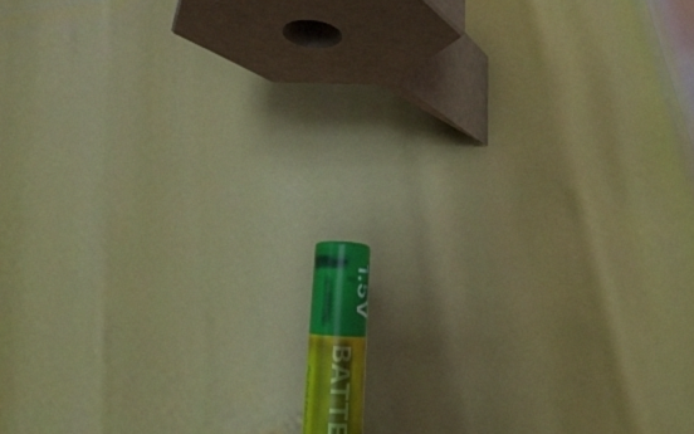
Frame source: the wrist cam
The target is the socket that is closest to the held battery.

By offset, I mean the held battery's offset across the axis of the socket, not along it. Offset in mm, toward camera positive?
-10 mm

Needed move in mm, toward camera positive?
10 mm

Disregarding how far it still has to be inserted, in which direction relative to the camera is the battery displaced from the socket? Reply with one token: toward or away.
away

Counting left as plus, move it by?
9 mm
